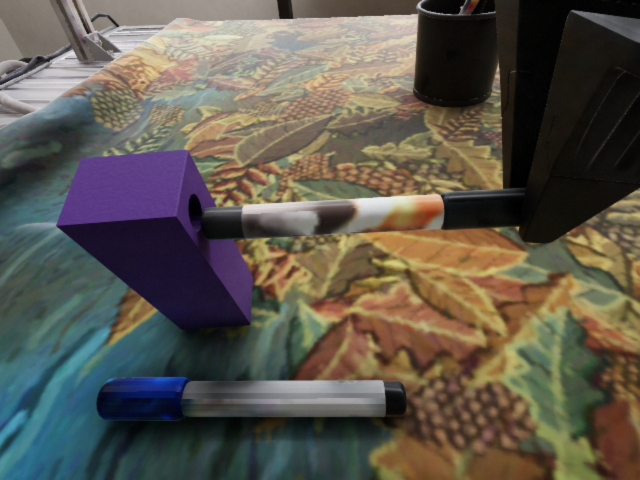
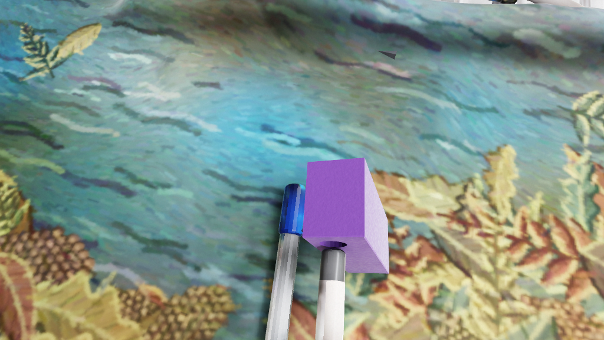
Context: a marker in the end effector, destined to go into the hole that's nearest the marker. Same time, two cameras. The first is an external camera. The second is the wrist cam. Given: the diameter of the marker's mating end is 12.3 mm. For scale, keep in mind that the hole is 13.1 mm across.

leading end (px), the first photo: (204, 224)
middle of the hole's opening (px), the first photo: (195, 212)
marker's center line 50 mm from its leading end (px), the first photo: (342, 216)
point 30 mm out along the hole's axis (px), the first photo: (280, 206)
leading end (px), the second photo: (333, 249)
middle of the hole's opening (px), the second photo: (333, 244)
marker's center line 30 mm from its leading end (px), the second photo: (330, 316)
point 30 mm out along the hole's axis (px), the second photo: (330, 312)
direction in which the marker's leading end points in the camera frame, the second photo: [0.08, -0.92, 0.39]
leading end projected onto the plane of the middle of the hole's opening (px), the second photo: (333, 246)
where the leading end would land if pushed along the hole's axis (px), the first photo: (200, 224)
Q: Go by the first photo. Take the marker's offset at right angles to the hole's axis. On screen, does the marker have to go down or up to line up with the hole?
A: Up
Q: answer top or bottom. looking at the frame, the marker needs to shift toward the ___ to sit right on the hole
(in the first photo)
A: top
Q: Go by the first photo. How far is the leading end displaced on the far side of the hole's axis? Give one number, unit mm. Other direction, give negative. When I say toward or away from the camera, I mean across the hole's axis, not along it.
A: +4
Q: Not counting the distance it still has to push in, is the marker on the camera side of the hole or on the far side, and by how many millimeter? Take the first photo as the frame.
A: On the far side, 4 mm.
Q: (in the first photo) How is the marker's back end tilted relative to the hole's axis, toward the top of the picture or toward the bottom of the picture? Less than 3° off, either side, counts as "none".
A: none
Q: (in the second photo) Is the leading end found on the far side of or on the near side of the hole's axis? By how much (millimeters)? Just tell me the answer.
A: far side, 6 mm
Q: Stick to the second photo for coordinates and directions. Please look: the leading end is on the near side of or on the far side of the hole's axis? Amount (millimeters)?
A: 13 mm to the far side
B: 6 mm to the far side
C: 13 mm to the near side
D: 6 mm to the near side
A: B
